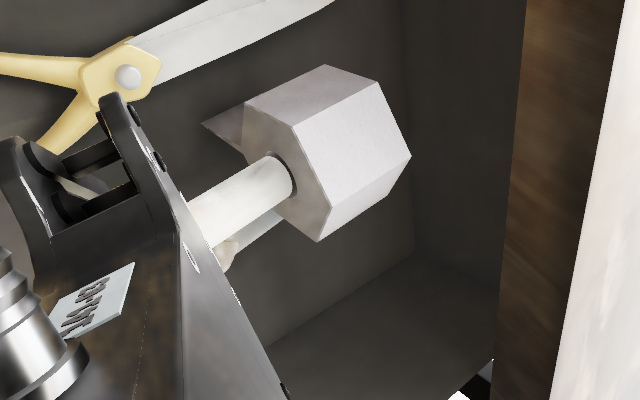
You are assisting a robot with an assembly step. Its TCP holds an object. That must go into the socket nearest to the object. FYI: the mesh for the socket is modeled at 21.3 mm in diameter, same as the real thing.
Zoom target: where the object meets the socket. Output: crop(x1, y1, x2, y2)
crop(190, 130, 340, 280)
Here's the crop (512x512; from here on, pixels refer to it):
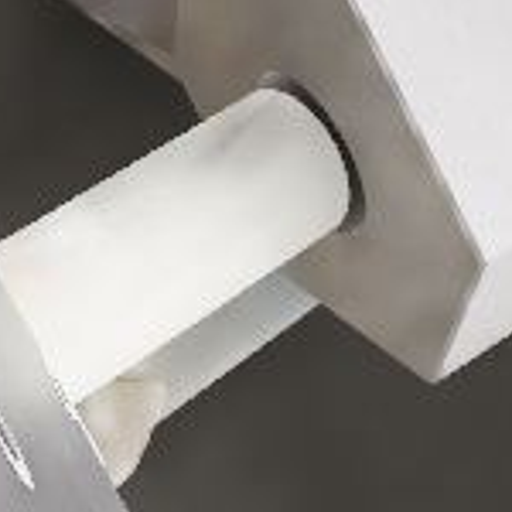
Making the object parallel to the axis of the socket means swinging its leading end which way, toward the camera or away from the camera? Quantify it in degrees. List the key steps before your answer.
If it were straight, the object would be seen about 68° from end-on
It's seen about 58° from end-on
Its tail end leans 68 - 58 = 10° toward the camera, so its leading end points away from the camera
Final answer: Toward, 10 degrees
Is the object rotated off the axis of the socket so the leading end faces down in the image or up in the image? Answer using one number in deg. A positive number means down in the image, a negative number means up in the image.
-2
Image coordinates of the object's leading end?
(295, 159)
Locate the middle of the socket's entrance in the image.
(310, 154)
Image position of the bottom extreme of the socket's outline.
(355, 233)
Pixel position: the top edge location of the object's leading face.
(253, 92)
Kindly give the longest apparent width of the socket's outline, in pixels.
183 px
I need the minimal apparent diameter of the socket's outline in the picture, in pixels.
70 px
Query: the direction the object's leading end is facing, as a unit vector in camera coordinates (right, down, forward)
[0.67, -0.48, 0.57]
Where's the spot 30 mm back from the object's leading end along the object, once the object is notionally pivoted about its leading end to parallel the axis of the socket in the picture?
(73, 286)
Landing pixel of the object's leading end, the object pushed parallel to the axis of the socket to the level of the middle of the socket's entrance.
(306, 153)
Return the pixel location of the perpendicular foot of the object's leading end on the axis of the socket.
(299, 160)
